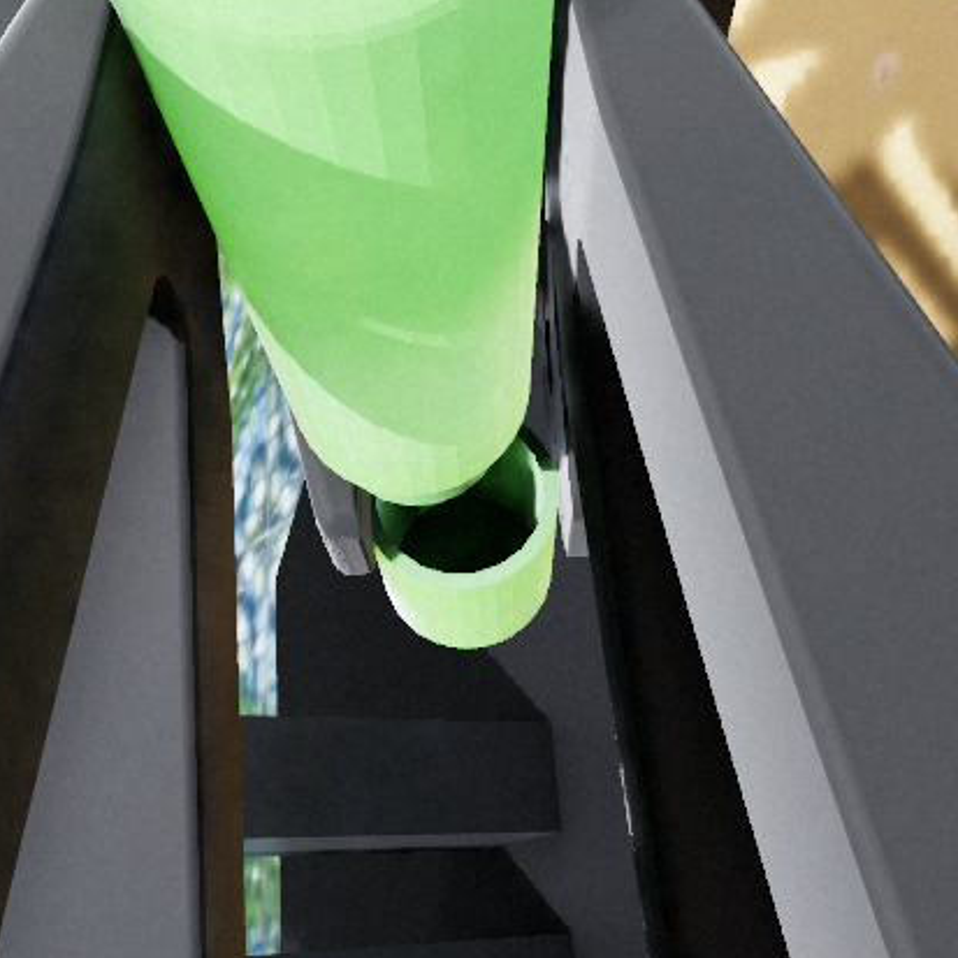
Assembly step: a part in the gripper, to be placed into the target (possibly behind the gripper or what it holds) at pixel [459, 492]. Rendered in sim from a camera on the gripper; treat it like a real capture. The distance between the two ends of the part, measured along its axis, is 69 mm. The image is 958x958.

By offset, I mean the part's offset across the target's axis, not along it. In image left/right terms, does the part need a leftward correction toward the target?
No
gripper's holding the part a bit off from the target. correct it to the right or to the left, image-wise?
to the right
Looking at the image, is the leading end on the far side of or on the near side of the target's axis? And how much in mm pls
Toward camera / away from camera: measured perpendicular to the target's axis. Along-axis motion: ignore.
far side, 1.8 mm
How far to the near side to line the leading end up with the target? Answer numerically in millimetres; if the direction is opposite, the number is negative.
1.8
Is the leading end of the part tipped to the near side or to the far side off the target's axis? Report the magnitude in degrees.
far side, 4°
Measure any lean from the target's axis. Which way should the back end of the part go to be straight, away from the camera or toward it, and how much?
Away from the camera, 4 degrees.
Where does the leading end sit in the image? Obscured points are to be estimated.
(417, 424)
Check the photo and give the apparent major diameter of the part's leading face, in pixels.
170 px
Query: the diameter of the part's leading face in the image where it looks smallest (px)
158 px
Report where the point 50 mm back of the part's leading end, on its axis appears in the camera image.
(358, 96)
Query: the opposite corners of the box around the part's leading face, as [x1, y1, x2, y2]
[333, 345, 502, 506]
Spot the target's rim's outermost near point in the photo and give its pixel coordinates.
(470, 573)
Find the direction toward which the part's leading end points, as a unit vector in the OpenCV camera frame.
[0.03, 0.36, 0.93]
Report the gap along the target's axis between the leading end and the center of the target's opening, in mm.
13.4 mm
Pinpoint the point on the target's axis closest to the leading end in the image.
(454, 439)
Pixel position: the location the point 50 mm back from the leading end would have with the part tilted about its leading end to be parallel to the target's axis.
(356, 42)
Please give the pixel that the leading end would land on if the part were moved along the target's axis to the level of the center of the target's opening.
(426, 478)
